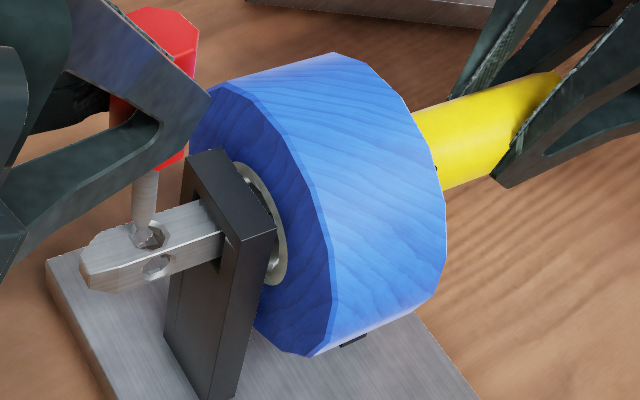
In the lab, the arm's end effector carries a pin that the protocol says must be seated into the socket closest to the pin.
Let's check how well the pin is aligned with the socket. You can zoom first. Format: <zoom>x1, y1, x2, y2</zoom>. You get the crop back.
<zoom>100, 150, 240, 290</zoom>
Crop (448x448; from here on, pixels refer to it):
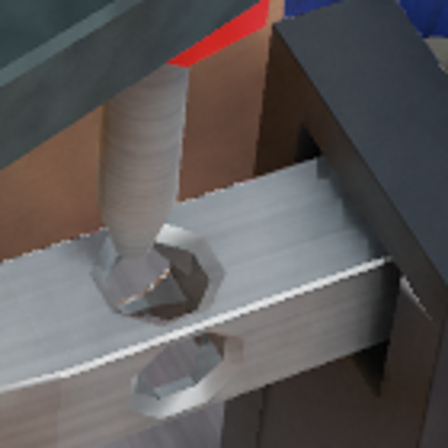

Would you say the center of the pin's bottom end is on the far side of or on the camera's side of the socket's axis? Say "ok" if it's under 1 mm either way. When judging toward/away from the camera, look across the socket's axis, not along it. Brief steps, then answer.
Leading end at [131, 248], socket at [158, 273]
Gap along the axis ≈ 4.9 mm
Pushed straight in, it lands at [128, 290]
Its miss has a component of 19.1 px towards the camera
Scale that way ≈ 11.04 px/mm
Offset = 19.1 / 11.04 = 1.7 mm
Answer: camera's side

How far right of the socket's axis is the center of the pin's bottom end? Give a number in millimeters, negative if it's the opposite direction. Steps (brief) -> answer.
Leading end at [131, 248], socket at [158, 273]
Gap along the axis ≈ 4.9 mm
Pushed straight in, it lands at [128, 290]
Its miss has a component of 28.9 px left
Scale that way ≈ 14.13 px/mm
Offset = 28.9 / 14.13 = 2.0 mm
Answer: -2.0
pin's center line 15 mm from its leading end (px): [142, 108]
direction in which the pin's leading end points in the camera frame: [-0.19, 0.65, 0.74]
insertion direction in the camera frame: [-0.19, 0.64, 0.75]
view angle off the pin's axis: 39°
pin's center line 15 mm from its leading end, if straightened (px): [142, 110]
